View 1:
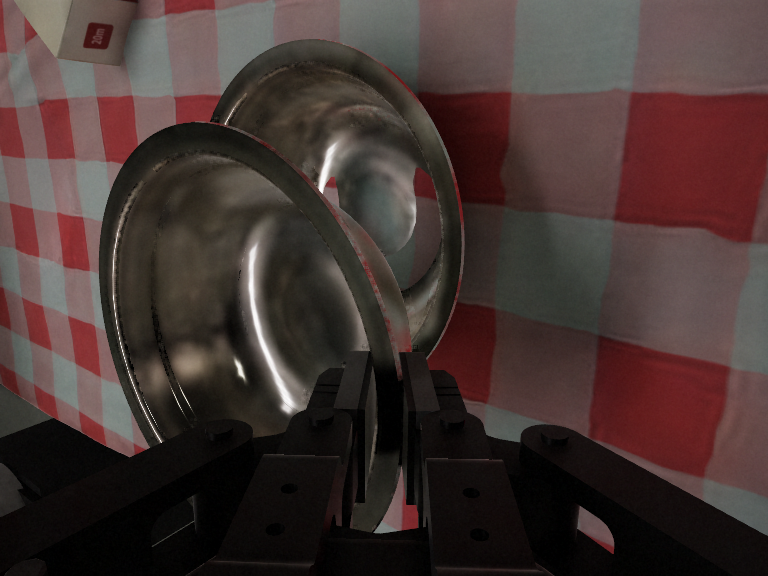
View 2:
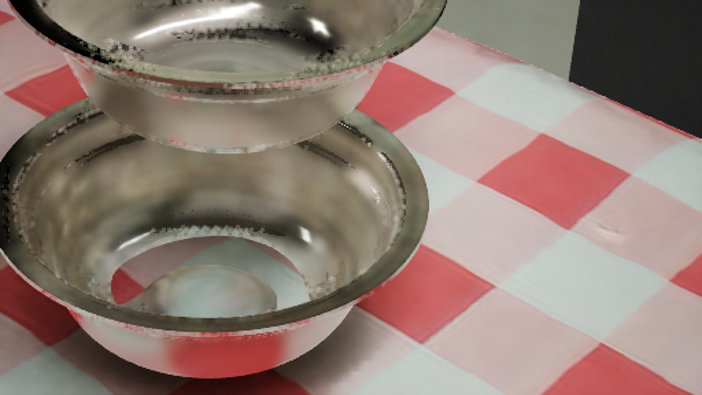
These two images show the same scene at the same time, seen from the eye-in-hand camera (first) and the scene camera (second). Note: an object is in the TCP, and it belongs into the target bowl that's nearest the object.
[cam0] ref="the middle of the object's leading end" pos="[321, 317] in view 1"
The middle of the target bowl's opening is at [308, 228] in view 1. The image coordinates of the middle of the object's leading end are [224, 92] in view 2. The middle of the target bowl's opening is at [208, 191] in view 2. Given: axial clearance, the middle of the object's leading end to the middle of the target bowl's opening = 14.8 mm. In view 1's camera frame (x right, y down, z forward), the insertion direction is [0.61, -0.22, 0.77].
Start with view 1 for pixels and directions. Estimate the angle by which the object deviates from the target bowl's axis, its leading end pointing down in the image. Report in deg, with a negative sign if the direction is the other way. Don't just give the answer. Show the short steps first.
Leading end at [321, 317]
30 mm back along its center line: [255, 342]
If it were straight, that would be at [255, 341]
The difference has a component of 1.0 px down in the image
At about 3.18 px/mm, that's 1.0 / 3.18 = 0.3 mm
Its rear end leans asin(0.3 / 30) = 1° that way, so its leading end points up in the image
So: -1
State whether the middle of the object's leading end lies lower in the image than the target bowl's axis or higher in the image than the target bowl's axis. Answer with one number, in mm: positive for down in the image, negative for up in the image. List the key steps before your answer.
Leading end at [321, 317], target bowl at [308, 228]
Gap along the axis ≈ 14.8 mm
Pushed straight in, it lands at [348, 307]
Its miss has a component of 86.9 px down in the image
Scale that way ≈ 2.68 px/mm
Offset = 86.9 / 2.68 = 32.4 mm
So: 32.4
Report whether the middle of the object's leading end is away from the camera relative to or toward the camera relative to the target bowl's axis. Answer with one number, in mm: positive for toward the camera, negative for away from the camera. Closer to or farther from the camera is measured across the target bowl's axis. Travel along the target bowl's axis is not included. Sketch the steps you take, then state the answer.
View 1: leading end at [321, 317], target bowl at [308, 228]
View 2: leading end at [224, 92], target bowl at [208, 191]
Let g be the gap along the axis, d the offset away from view 1's camera, and s the offset downward in view 1
s ≈ 32.5 mm
In view 1 it looks 2.2 mm out along the axis: 0.71 g + 0.7 d - 0.07 s = 2.2
In view 2 it looks 31.3 mm out along the axis: 0.81 g - 0.24 d + 0.53 s = 31.3
Solving: g = 14.8 mm, d = -8.6 mm
So: 8.6
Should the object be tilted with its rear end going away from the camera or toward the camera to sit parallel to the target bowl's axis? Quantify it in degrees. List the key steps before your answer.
If it were straight, the object would be seen about 47° from end-on
It's seen about 47° from end-on
Its rear end leans 47 - 47 = 0°
So: 0°
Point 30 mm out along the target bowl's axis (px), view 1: [246, 240]
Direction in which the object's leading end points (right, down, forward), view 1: [0.61, -0.23, 0.76]
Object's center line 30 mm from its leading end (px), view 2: [226, 9]
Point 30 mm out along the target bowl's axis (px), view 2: [208, 108]
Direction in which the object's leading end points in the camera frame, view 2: [-0.06, 0.82, 0.58]
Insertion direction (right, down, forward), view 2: [-0.05, 0.81, 0.58]
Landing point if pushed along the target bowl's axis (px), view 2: [224, 131]
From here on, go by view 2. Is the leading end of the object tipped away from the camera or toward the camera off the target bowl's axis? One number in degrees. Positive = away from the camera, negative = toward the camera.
0
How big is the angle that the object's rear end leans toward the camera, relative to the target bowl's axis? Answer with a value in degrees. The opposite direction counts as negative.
0
